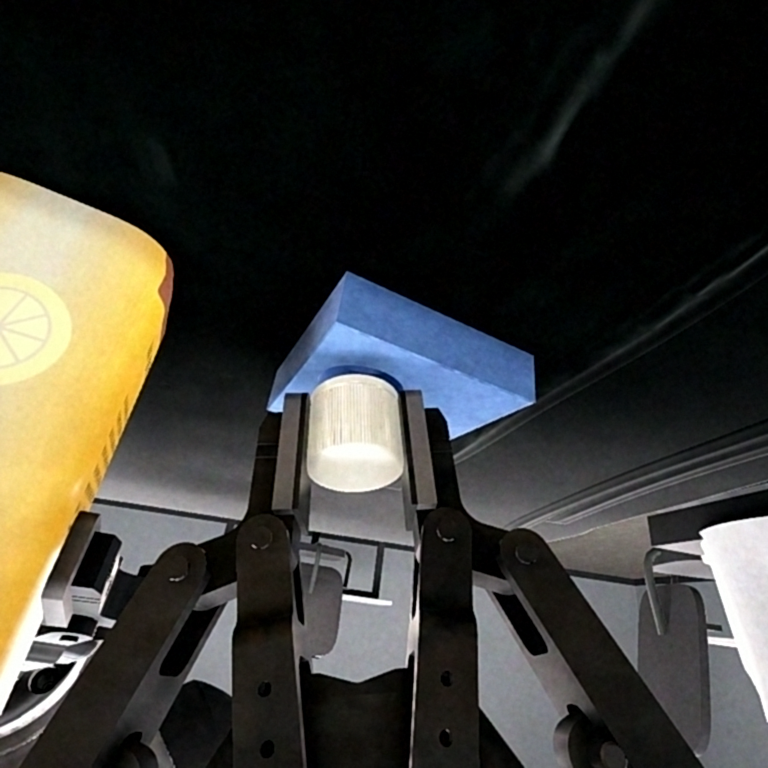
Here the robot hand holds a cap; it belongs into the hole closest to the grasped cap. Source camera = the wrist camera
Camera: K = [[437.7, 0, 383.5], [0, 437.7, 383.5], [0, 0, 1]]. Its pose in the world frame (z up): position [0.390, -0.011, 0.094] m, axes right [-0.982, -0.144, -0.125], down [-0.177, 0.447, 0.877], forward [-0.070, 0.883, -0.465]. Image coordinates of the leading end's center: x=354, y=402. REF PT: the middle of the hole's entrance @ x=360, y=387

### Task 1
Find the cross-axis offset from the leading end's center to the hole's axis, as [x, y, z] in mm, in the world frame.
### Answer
[-1.5, 14.5, 0.0]
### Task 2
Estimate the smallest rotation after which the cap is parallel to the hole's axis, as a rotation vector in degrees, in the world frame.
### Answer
[-12, 9, 0]
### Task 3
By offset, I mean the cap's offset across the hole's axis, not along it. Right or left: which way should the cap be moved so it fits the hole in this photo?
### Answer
right
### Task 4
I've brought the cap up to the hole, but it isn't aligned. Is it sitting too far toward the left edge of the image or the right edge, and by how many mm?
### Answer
The left edge, 1 mm
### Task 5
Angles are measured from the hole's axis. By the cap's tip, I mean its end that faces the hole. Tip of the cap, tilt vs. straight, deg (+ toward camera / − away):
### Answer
-12°
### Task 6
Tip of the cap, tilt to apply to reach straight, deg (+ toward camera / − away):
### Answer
12°
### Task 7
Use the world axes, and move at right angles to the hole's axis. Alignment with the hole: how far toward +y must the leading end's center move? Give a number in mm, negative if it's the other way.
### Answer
15
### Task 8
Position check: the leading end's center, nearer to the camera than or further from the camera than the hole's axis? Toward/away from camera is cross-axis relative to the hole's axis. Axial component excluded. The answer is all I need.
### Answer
Nearer
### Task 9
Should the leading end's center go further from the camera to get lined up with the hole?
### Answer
Yes
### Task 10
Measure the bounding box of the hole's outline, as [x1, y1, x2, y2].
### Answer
[318, 365, 403, 406]
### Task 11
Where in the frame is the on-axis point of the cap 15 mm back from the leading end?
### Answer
x=355, y=441
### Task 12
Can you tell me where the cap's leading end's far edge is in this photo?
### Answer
x=352, y=426
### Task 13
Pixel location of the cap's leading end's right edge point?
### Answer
x=398, y=404
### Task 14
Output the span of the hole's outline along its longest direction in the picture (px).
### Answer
87
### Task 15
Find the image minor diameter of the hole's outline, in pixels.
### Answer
39
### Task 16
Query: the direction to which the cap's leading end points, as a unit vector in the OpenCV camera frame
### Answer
[-0.06, -0.78, 0.63]
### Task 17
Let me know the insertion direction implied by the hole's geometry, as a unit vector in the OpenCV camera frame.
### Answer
[0.12, -0.88, 0.46]
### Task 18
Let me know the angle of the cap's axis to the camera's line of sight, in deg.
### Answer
53
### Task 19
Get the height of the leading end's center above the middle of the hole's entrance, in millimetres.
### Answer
13
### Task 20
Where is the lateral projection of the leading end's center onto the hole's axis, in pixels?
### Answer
x=355, y=419
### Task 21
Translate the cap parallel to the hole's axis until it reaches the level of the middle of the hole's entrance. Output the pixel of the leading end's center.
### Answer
x=360, y=368
